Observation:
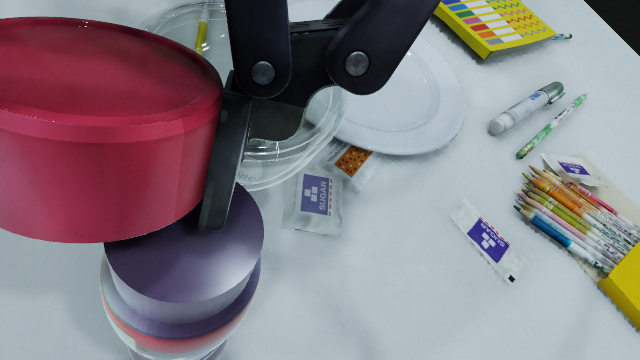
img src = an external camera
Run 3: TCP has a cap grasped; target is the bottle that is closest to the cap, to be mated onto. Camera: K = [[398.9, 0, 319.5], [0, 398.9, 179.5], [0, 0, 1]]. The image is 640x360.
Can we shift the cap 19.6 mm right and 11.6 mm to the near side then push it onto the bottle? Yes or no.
No. Tilt the cap's back end 6° left and 17° to the near side, pivoting on its bottom. Then make that move, and guide it straight on.
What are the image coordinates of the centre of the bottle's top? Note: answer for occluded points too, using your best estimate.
(188, 227)
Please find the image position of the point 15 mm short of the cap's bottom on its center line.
(100, 113)
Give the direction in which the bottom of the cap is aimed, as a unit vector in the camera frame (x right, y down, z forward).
[-0.29, 0.78, 0.56]
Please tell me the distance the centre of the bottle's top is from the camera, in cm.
11.7 cm
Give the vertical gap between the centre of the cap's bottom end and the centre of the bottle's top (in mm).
14.2
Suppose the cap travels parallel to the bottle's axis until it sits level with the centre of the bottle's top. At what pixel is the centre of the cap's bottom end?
(107, 197)
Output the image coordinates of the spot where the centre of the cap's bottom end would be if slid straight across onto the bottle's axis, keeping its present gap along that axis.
(191, 200)
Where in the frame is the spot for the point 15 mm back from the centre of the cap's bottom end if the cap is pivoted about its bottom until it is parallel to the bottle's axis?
(92, 126)
